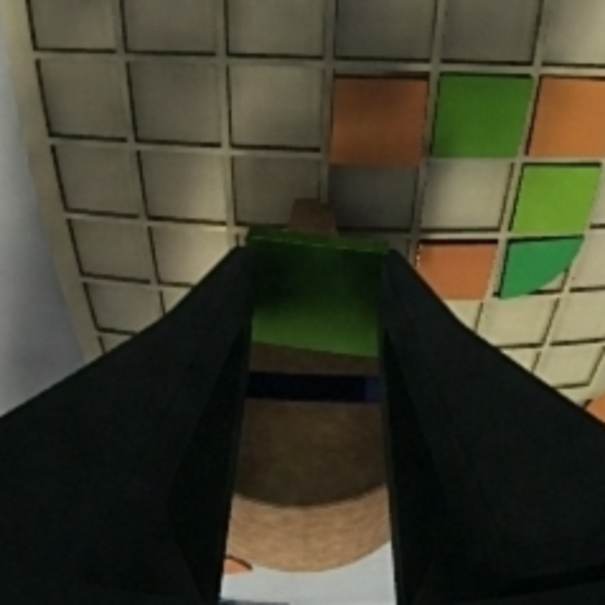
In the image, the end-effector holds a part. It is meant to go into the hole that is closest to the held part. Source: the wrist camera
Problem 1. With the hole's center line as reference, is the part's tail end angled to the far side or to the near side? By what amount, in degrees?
5° to the far side

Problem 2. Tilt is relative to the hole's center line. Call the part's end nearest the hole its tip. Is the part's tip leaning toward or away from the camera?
It's leaning toward the camera.

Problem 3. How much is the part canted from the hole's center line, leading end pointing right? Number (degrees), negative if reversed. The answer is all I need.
-1

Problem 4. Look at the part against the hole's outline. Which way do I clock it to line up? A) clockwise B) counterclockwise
B

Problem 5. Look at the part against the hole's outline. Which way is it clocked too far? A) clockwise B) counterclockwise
A
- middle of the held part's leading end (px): [315, 344]
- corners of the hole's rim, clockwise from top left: [236, 371], [367, 377], [368, 400], [232, 394]
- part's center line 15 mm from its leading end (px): [317, 287]
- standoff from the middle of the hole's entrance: 14.5 mm
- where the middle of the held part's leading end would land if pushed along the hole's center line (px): [314, 386]
